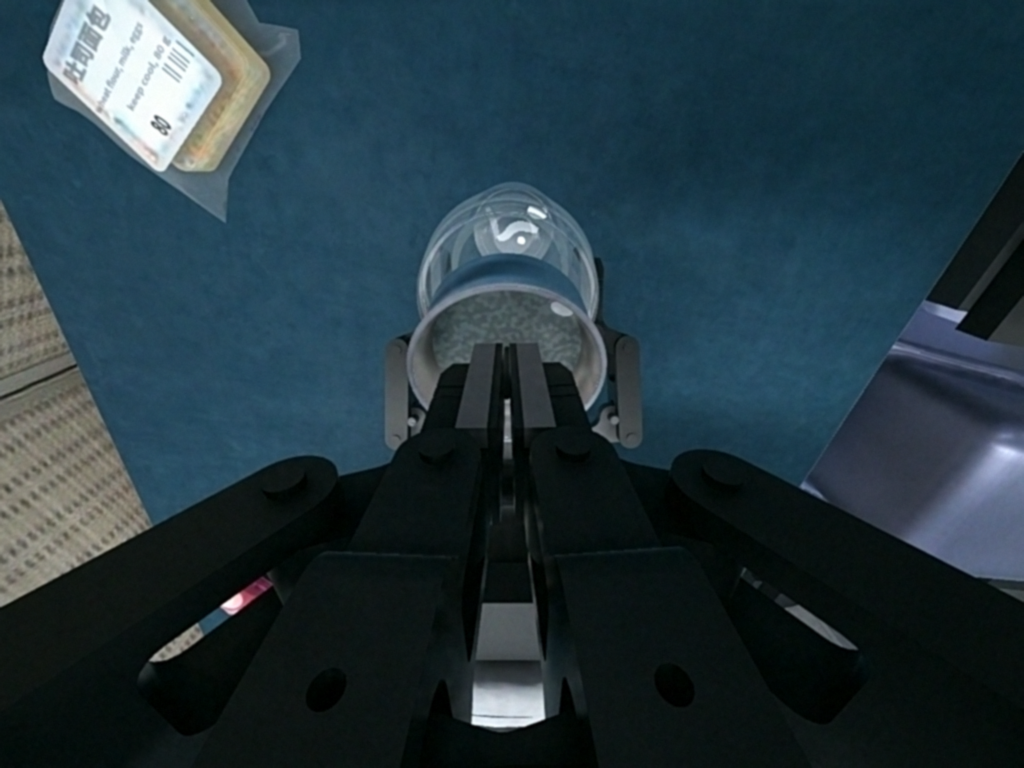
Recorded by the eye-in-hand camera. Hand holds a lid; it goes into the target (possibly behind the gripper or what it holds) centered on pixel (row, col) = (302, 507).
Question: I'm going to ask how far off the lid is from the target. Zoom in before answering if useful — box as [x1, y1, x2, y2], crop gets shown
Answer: [300, 80, 650, 430]
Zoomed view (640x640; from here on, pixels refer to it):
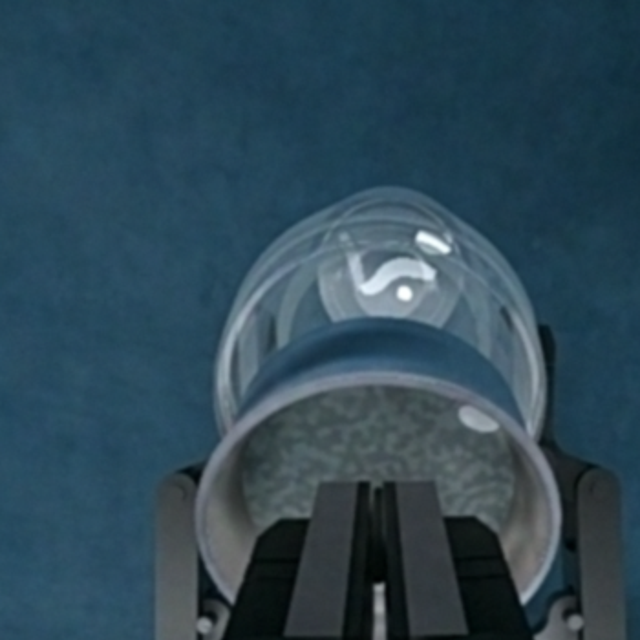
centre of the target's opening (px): (379, 407)
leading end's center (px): (378, 458)
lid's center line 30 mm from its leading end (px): (378, 581)
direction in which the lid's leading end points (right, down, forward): [-0.01, -0.65, 0.76]
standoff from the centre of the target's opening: 18.3 mm
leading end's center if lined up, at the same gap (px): (377, 441)
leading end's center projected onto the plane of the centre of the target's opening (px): (381, 422)
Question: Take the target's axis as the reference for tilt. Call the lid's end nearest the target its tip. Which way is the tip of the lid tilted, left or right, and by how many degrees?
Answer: Left, 1.8 degrees
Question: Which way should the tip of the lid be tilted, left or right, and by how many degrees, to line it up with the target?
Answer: Right, 1.8 degrees
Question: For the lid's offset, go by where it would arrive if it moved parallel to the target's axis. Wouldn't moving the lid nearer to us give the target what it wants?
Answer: Yes
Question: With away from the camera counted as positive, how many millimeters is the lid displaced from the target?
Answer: 2.8 mm
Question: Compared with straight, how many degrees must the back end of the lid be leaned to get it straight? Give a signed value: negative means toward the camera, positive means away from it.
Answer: -11.1°
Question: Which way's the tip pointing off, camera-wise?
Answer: Toward the camera.
